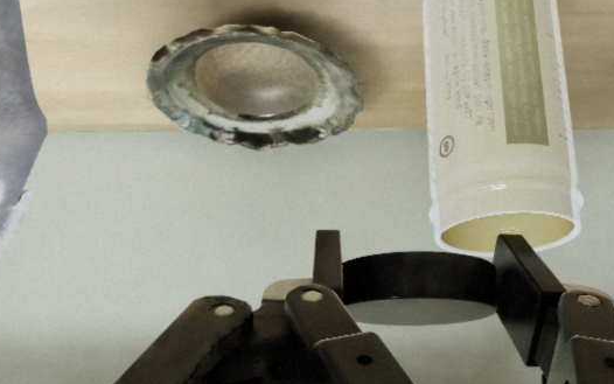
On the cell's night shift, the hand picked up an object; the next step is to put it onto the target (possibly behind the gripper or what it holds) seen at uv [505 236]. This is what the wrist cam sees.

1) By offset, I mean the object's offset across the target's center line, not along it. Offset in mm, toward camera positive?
8.6 mm

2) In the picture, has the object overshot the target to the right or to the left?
It has overshot to the left.

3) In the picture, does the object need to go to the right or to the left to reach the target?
It needs to go to the right.

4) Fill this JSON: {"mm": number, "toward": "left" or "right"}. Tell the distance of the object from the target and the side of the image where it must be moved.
{"mm": 29.5, "toward": "right"}
